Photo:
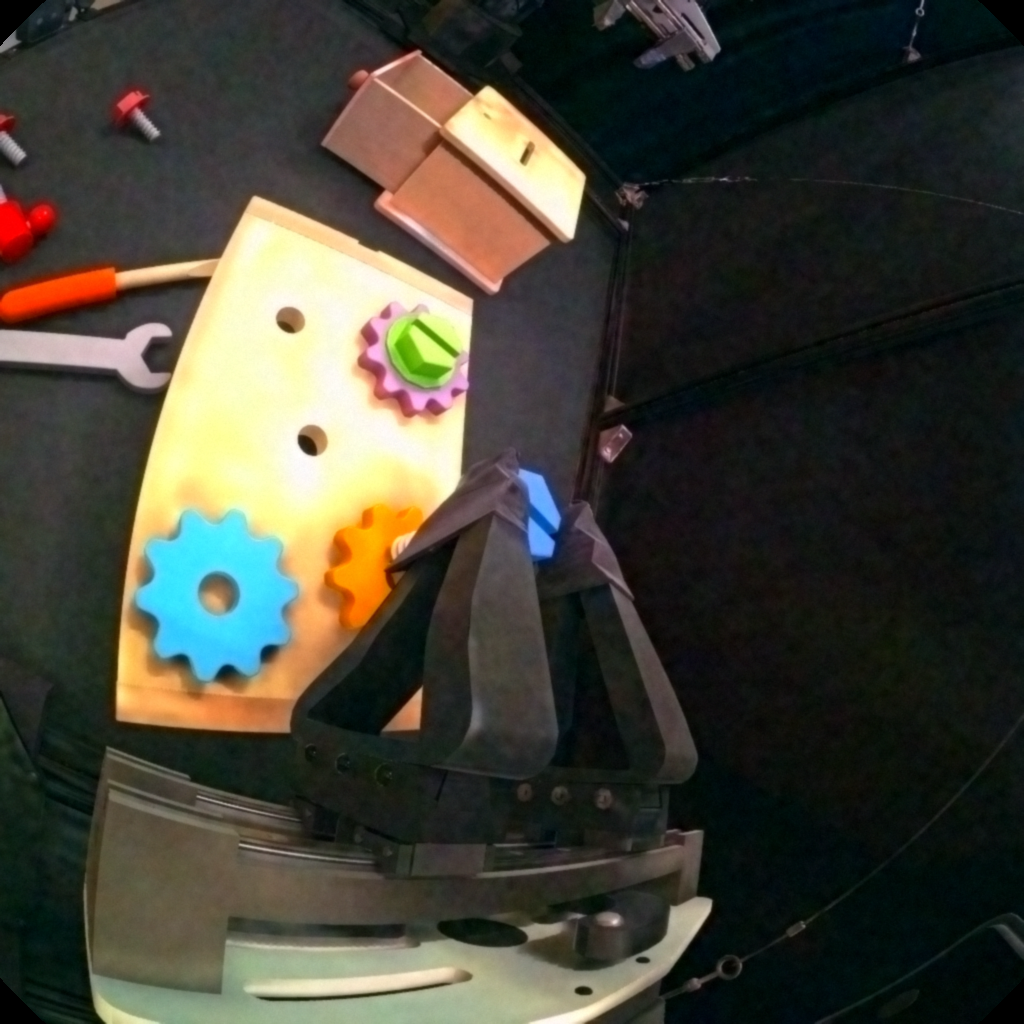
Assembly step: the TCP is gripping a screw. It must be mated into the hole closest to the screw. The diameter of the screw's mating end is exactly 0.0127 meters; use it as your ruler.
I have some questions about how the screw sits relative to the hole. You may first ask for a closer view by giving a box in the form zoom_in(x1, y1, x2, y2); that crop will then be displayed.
zoom_in(340, 500, 470, 630)
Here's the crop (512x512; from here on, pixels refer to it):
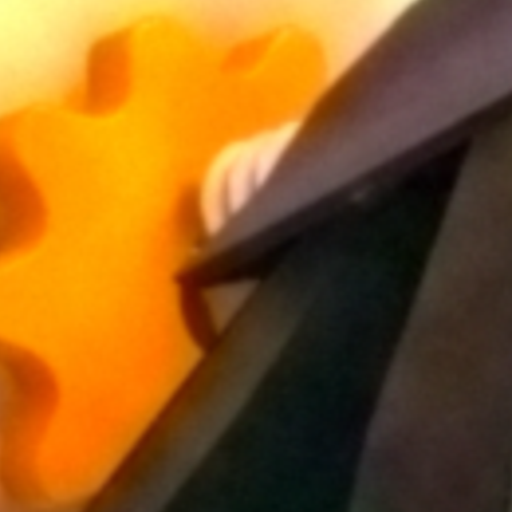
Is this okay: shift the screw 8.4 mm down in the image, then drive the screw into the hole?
No. Swing the screw's tail end 3 deg down in the image and 7 deg towards the camera, pivoting on its leading end. Then make that move, and slide it straight in.
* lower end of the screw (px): (242, 203)
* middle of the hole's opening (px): (244, 297)
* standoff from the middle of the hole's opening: 3.7 mm
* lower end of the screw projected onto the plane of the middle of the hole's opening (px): (222, 207)
